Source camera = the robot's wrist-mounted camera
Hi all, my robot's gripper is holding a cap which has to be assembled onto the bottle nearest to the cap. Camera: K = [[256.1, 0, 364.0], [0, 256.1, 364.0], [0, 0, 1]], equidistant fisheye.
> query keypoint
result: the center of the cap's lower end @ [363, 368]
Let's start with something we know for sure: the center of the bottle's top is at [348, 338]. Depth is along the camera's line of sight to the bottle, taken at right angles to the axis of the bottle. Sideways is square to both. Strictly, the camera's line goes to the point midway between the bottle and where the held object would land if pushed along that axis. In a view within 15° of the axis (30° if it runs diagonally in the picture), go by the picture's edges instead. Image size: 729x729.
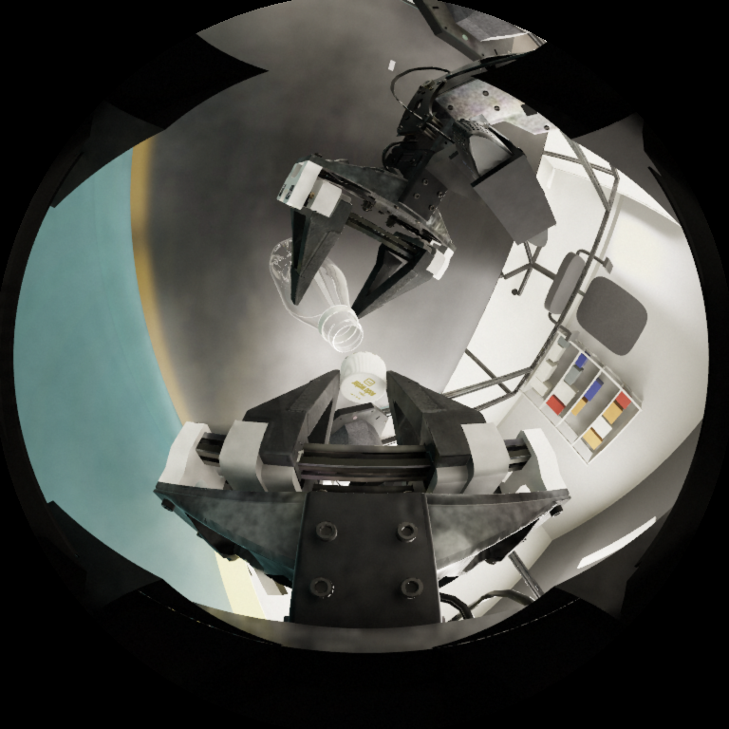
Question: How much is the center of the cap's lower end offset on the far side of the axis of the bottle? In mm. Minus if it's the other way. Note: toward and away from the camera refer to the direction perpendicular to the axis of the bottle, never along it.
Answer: +7.1
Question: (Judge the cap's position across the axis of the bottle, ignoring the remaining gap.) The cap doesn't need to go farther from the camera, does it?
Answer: No, it doesn't.
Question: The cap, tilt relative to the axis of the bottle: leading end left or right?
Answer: right
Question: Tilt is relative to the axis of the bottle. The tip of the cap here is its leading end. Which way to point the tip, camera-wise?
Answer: Toward the camera.
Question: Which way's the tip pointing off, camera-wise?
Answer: Away from the camera.
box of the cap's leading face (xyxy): [340, 351, 385, 384]
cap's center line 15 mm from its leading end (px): [363, 385]
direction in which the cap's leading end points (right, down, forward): [0.00, -0.68, 0.73]
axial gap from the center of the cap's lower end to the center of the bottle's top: 24.8 mm
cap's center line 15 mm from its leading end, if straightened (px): [373, 383]
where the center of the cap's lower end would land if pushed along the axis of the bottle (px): [348, 347]
